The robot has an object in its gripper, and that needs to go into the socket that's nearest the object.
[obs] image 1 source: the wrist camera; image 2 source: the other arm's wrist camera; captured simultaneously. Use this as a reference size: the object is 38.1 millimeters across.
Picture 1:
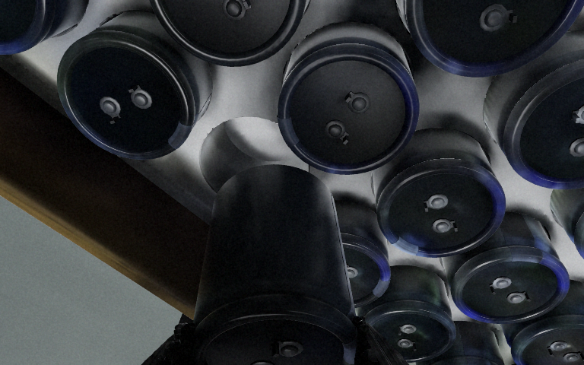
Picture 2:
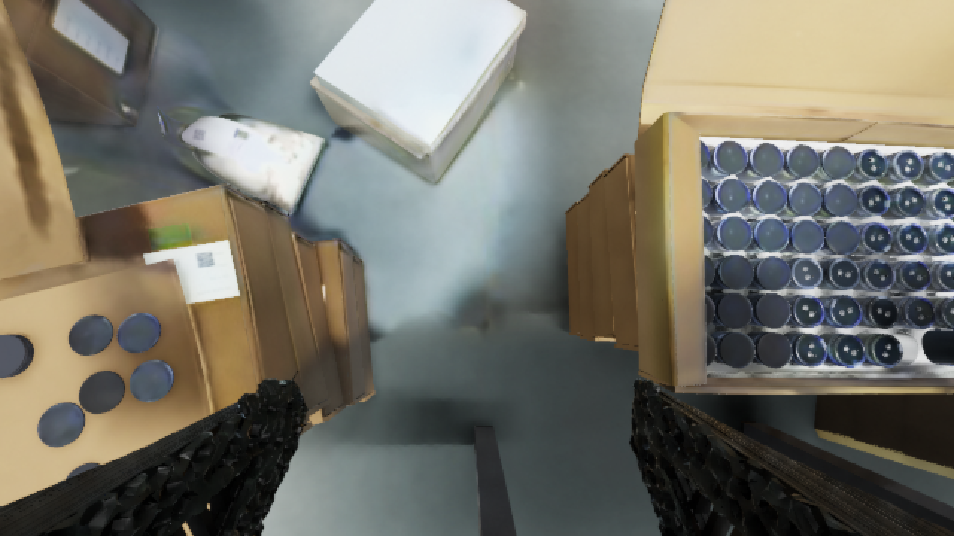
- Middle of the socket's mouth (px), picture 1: x=253, y=167
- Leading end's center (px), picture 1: x=274, y=211
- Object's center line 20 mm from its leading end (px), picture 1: x=274, y=259
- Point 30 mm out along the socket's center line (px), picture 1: x=235, y=222
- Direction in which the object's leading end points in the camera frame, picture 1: [-0.04, -0.61, 0.79]
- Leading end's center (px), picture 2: x=934, y=346
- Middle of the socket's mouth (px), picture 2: x=902, y=348
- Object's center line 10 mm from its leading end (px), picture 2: x=947, y=346
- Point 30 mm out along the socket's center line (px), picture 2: x=938, y=352
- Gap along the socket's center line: 21.5 mm
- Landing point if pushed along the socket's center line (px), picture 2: x=909, y=343
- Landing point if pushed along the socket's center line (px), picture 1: x=282, y=173
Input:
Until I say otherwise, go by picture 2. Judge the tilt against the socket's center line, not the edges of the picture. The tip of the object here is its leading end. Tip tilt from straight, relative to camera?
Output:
6° toward the camera.
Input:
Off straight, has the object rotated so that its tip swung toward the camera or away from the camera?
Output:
Toward the camera
